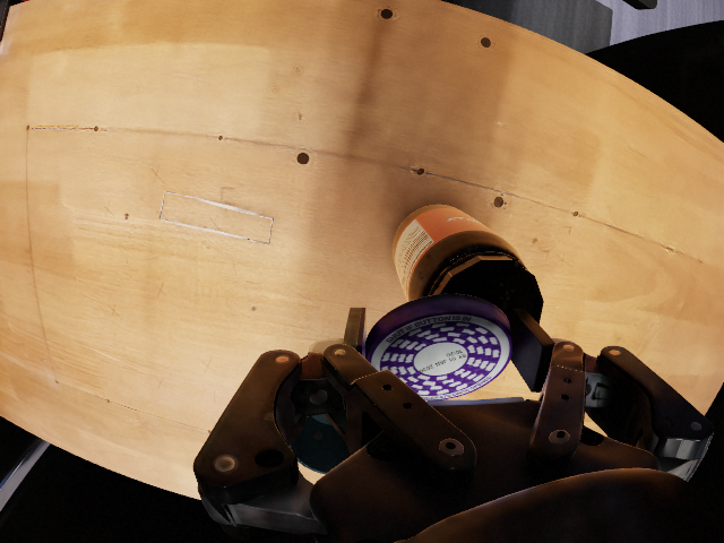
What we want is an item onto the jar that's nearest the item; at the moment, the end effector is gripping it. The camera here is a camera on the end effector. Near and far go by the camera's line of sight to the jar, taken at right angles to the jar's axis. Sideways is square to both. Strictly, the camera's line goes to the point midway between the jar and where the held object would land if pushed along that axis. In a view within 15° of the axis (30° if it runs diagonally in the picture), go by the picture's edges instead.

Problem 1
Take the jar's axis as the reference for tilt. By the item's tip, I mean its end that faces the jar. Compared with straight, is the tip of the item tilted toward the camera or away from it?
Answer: The tip is tilted 16° toward the camera.
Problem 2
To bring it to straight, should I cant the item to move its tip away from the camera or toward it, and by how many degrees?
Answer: Tip away from the camera, 16°
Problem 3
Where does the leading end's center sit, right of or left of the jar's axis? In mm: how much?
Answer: left, 27.5 mm
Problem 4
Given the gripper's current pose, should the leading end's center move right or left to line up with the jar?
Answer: right
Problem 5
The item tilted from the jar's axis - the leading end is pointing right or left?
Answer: right
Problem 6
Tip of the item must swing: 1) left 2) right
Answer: 1
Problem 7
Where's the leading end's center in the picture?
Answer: (438, 347)
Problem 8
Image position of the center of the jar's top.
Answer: (489, 317)
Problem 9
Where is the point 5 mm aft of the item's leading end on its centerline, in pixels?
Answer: (440, 356)
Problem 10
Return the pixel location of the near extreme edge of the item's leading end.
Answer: (402, 303)
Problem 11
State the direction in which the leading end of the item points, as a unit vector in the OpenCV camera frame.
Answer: [0.02, -0.63, 0.78]
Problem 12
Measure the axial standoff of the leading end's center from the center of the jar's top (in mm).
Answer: 12.6 mm
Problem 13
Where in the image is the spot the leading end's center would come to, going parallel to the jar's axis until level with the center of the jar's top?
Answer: (433, 334)
